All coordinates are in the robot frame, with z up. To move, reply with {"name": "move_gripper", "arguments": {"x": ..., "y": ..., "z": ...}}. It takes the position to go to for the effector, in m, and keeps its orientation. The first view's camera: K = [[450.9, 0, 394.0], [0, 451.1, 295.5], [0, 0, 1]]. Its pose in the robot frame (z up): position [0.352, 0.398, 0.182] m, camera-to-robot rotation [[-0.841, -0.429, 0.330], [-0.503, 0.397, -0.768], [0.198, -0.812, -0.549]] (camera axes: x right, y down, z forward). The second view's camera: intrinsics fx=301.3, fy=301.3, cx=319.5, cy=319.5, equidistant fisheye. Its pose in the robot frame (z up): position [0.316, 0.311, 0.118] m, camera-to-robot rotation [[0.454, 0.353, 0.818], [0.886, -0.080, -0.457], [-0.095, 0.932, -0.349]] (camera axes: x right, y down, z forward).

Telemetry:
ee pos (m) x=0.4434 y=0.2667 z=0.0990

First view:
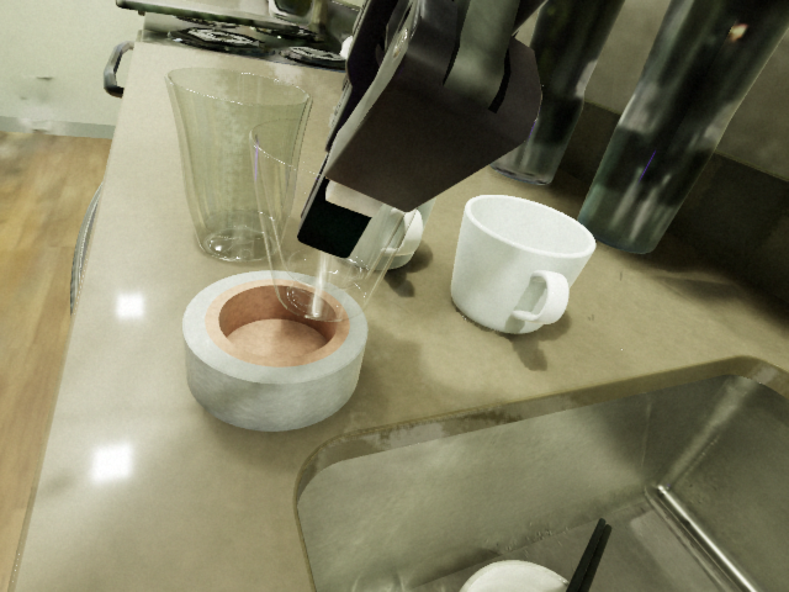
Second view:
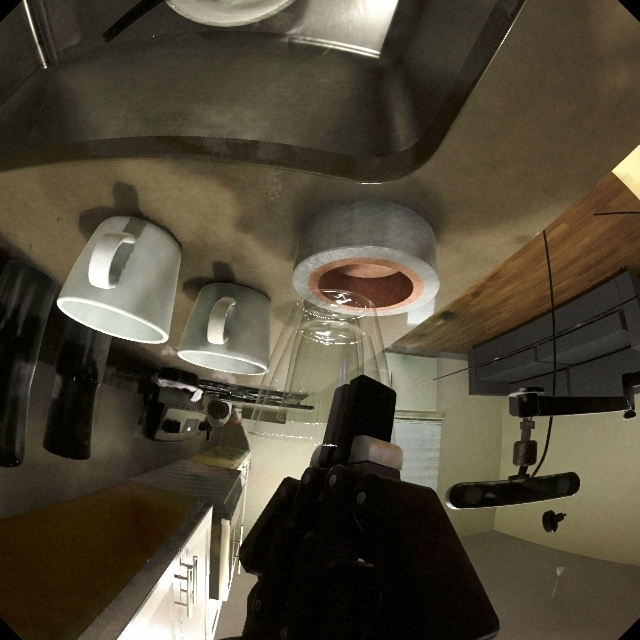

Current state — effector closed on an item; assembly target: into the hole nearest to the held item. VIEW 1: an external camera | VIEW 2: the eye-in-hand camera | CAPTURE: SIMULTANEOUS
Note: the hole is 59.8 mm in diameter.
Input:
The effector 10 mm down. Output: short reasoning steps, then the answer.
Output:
Now at x=0.4434 y=0.2667 z=0.0990
Move by x=0.0000 y=0.0000 z=-0.0100
x: 0.4434 + 0.0000 = 0.4434
y: 0.2667 + 0.0000 = 0.2667
z: 0.0990 - 0.0100 = 0.0890
Answer: {"name": "move_gripper", "arguments": {"x": 0.4434, "y": 0.2667, "z": 0.0890}}
